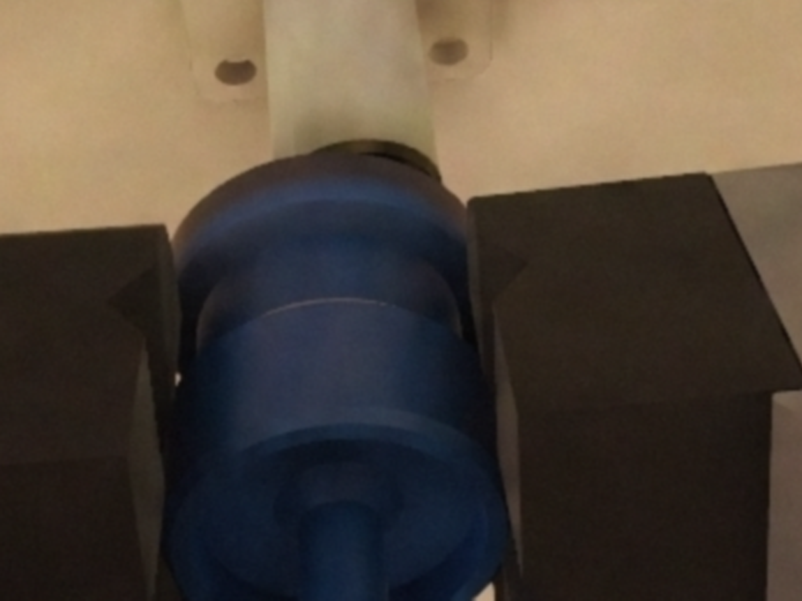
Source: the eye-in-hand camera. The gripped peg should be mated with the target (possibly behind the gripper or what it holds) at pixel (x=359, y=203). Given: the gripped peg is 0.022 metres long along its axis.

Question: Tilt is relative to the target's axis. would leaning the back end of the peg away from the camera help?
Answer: yes

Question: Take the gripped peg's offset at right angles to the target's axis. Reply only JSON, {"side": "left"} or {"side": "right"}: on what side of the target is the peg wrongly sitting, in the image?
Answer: {"side": "left"}

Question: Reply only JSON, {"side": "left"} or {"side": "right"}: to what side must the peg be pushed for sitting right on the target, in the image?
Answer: {"side": "right"}

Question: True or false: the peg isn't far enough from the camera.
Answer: True
